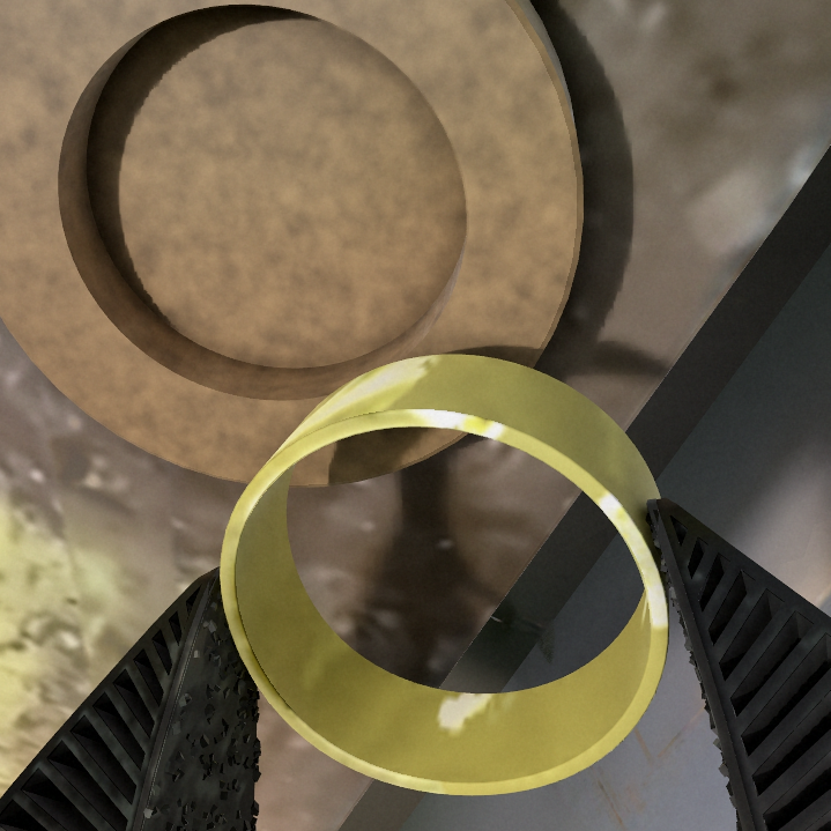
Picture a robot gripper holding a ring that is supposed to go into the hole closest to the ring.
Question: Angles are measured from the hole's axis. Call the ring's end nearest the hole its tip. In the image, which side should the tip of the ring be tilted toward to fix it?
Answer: Left
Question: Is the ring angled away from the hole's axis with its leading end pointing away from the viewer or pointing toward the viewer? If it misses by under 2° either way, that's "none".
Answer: away
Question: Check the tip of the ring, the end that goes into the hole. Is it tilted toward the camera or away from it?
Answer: Away from it
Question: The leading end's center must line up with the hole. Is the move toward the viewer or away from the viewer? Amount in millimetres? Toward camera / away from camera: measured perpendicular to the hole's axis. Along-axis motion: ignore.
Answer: toward, 28.1 mm
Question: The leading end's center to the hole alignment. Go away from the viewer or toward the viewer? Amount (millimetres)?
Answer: toward, 28.1 mm
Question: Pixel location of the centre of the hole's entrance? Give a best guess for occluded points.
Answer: (259,221)
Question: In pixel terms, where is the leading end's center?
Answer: (462,538)
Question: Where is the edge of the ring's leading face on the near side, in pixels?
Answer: (529,361)
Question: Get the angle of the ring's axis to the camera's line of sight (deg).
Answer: 29°
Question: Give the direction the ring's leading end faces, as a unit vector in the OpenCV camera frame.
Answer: [0.23, -0.37, 0.90]
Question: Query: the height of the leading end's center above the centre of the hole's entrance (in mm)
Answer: 15.3 mm
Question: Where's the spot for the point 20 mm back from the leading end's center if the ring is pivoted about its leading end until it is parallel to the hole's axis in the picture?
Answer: (453,640)
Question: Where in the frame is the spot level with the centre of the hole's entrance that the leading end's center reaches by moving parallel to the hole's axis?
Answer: (467,476)
